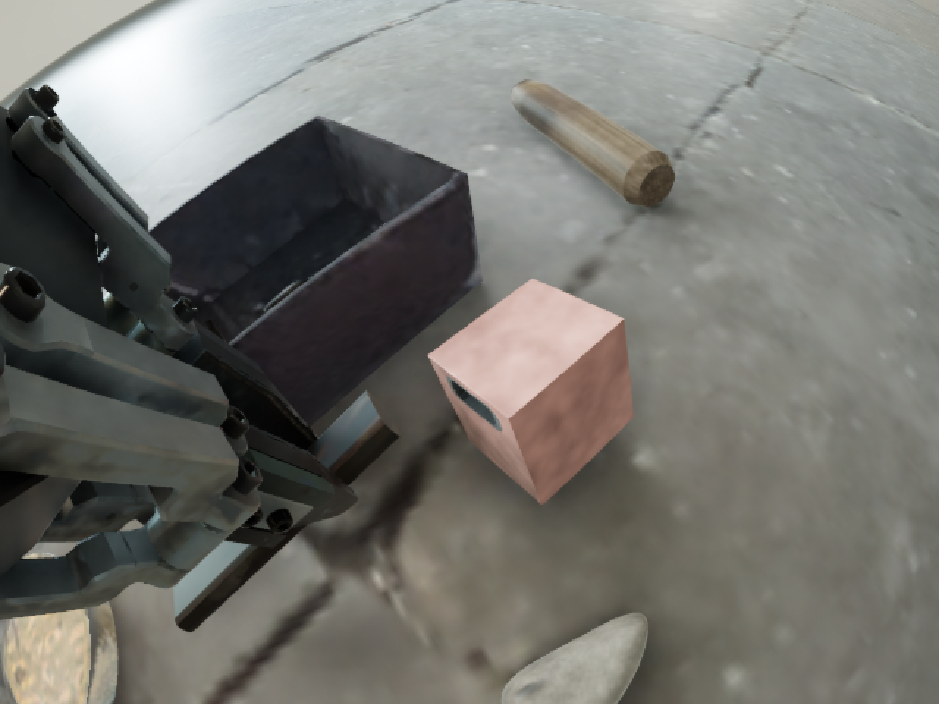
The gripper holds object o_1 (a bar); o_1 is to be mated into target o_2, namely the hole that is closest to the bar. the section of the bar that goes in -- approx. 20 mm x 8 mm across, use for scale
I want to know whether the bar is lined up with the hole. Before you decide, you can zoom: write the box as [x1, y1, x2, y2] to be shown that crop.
[300, 220, 550, 470]
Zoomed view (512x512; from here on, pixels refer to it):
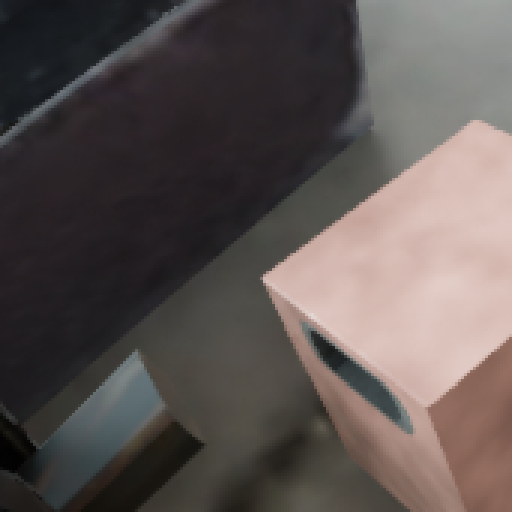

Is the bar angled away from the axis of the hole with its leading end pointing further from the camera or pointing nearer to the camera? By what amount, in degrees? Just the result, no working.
14 deg nearer

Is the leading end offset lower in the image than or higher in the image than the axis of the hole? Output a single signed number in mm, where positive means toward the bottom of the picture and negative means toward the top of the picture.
-13.5

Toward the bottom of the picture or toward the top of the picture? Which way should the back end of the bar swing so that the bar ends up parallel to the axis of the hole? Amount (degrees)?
6 deg up

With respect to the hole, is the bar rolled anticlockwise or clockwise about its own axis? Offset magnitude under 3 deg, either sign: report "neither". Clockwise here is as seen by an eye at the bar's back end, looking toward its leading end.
anticlockwise

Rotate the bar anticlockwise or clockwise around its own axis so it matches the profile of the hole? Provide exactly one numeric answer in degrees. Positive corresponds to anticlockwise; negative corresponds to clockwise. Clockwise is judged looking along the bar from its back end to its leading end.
-6

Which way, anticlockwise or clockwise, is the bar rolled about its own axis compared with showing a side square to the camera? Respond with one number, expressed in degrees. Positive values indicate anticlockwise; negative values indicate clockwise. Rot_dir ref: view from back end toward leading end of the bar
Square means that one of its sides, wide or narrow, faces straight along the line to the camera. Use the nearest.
-35

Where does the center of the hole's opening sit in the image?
(355, 376)

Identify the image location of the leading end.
(170, 395)

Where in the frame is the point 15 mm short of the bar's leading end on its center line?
(94, 469)

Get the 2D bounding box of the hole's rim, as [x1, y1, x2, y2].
[309, 329, 403, 425]

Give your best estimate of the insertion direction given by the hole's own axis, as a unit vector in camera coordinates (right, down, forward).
[0.76, -0.58, 0.30]

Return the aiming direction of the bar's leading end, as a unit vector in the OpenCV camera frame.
[0.72, -0.69, 0.06]

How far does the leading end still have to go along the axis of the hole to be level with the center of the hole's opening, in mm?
21.8 mm

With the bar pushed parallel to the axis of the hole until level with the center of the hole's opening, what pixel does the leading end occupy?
(294, 300)

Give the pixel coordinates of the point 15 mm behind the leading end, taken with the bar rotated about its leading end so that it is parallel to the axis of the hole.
(82, 461)
